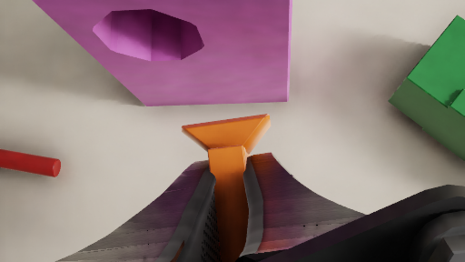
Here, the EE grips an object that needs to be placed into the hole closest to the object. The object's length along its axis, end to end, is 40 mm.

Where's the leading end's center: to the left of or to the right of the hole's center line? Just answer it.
Right

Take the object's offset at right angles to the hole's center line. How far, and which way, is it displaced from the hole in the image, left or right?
17.2 mm right

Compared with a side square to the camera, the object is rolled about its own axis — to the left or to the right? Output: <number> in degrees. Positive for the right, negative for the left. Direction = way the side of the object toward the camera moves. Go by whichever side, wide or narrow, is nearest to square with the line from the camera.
-4

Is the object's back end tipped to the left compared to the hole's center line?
No

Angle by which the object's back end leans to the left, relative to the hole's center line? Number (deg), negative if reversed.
-7

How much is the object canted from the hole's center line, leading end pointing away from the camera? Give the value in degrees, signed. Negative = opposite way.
-4

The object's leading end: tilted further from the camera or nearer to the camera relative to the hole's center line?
Nearer
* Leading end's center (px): (227, 122)
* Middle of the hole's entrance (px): (150, 38)
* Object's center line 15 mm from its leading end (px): (236, 190)
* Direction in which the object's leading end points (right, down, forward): [-0.13, -0.99, 0.11]
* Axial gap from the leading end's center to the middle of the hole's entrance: 19.8 mm
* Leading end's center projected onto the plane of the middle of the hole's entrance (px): (226, 36)
